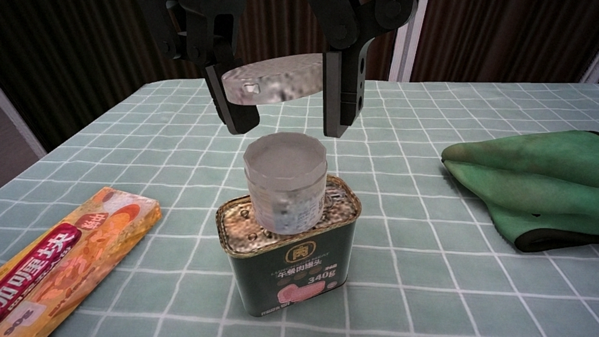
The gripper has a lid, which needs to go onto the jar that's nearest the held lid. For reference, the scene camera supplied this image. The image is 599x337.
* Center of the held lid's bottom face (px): (281, 87)
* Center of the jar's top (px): (285, 152)
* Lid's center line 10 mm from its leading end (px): (277, 66)
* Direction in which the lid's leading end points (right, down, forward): [0.16, 0.86, 0.48]
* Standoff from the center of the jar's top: 39.0 mm
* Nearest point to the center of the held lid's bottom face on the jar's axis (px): (281, 88)
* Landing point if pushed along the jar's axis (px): (285, 152)
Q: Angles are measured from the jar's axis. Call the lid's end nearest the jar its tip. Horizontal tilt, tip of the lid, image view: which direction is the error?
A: Right
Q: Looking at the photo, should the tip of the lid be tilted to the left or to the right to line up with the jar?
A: To the left.
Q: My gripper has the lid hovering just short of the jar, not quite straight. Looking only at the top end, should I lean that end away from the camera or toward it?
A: Toward the camera.
